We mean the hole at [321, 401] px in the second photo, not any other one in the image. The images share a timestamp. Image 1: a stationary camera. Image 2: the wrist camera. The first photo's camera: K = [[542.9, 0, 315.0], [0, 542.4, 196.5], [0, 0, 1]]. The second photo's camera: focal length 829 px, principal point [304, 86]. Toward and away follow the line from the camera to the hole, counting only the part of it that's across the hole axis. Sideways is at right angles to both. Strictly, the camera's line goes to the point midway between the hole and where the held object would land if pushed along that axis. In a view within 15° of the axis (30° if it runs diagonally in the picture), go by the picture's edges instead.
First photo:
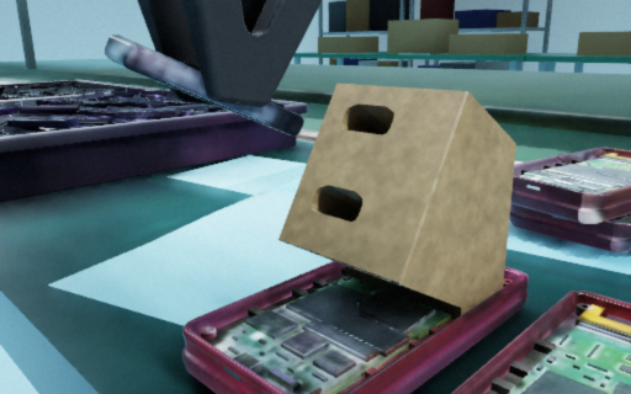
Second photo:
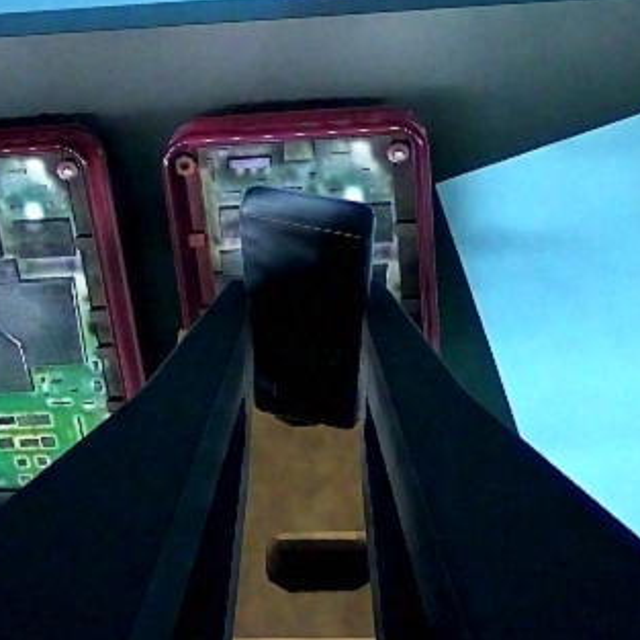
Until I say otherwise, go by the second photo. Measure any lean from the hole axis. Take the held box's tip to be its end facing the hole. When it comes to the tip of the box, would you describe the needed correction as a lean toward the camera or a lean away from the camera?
Away
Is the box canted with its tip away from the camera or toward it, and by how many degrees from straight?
Tip toward the camera, 4°
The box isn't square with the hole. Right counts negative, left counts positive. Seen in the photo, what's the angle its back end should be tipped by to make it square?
8°
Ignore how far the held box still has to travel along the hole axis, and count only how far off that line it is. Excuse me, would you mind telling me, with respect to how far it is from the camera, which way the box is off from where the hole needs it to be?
Too near the camera
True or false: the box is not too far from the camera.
True
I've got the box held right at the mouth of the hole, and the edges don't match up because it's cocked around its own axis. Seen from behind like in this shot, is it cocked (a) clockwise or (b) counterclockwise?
a
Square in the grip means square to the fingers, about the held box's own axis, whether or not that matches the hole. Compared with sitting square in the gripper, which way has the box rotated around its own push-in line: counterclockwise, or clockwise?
It has rotated clockwise, by 13 degrees.
